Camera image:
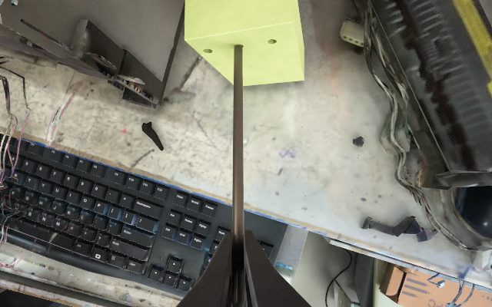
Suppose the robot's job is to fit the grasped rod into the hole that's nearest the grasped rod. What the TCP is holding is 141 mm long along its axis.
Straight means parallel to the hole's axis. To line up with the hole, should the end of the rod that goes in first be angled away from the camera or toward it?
toward
